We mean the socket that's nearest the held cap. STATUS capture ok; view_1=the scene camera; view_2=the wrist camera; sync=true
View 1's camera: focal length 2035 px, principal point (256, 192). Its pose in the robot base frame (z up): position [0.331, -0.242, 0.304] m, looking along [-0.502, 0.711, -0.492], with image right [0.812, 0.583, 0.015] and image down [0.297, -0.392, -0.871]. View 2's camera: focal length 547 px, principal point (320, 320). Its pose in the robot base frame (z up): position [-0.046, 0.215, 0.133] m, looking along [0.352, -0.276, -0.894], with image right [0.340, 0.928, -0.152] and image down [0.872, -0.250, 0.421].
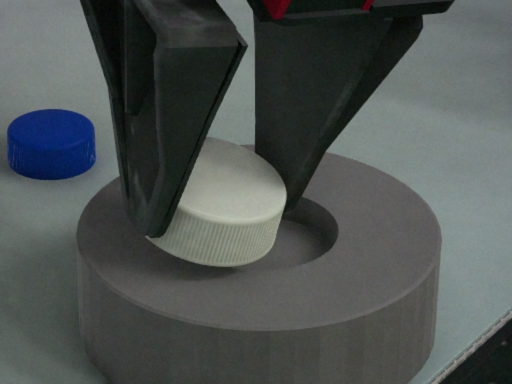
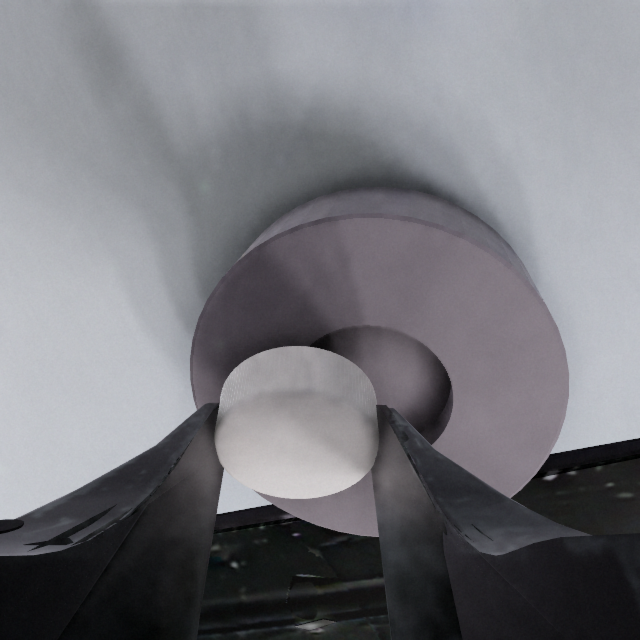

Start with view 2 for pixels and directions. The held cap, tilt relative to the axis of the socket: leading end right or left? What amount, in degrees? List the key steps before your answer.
Leading end at (298, 405)
10 mm back along its center line: (297, 433)
If it were straight, that would be at (291, 427)
The difference has a component of 6.9 px right
At about 3.83 px/mm, that's 6.9 / 3.83 = 1.8 mm
Its tail end leans asin(1.8 / 10) = 10° that way, so its leading end points left
Answer: Left, 10 degrees

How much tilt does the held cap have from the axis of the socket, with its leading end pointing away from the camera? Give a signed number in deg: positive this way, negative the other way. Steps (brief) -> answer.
If it were straight, the held cap would be seen about 36° from end-on
It's seen about 46° from end-on
Its tail end leans 46 - 36 = 10° farther from the camera, so its leading end points closer to the camera
Answer: -10

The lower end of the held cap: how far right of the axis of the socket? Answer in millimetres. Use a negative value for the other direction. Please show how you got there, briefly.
Leading end at (298, 405), socket at (369, 399)
Gap along the axis ≈ 8.1 mm
Pushed straight in, it lands at (303, 389)
Its miss has a component of 65.8 px left
Scale that way ≈ 3.48 px/mm
Offset = 65.8 / 3.48 = 18.9 mm
Answer: -18.9
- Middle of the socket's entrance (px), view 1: (259, 228)
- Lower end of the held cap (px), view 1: (202, 220)
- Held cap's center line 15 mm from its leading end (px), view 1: (215, 178)
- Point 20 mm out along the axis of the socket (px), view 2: (363, 442)
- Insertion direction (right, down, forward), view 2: [0.15, -0.42, 0.89]
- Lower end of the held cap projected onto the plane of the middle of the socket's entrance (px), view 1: (202, 244)
